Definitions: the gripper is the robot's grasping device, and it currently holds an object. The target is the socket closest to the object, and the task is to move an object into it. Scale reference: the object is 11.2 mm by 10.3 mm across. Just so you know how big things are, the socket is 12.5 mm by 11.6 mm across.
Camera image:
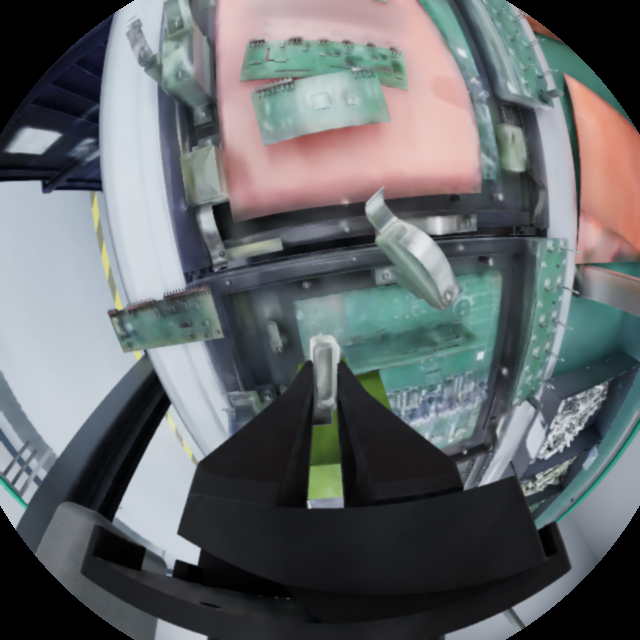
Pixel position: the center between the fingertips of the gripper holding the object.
[325, 370]

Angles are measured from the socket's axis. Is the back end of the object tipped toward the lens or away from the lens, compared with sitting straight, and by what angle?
Away from the lens, 3°

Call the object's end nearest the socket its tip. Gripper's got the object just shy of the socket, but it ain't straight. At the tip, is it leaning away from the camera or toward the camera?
Toward

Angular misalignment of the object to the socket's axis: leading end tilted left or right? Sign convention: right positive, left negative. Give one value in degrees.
-9

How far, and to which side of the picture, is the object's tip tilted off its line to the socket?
9° to the left

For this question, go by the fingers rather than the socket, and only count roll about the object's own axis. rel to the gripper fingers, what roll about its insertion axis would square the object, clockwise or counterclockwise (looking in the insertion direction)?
clockwise

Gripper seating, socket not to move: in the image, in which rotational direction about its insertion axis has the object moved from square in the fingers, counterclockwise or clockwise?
Counterclockwise

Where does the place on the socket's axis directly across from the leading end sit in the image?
[315, 394]

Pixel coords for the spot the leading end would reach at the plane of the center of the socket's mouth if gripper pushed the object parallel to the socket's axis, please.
[329, 428]

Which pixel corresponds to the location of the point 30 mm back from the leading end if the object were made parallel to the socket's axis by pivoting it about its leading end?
[314, 353]

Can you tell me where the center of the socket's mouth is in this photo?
[320, 417]

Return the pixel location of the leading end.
[324, 405]

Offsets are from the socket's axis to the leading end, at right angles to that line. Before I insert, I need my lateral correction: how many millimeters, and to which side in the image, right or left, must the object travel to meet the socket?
3.4 mm, left

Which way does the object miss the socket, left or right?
right

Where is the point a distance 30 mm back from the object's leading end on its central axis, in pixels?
[324, 350]

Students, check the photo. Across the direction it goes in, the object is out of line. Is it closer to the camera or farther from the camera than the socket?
Closer

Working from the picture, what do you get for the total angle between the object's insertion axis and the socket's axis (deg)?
9 degrees
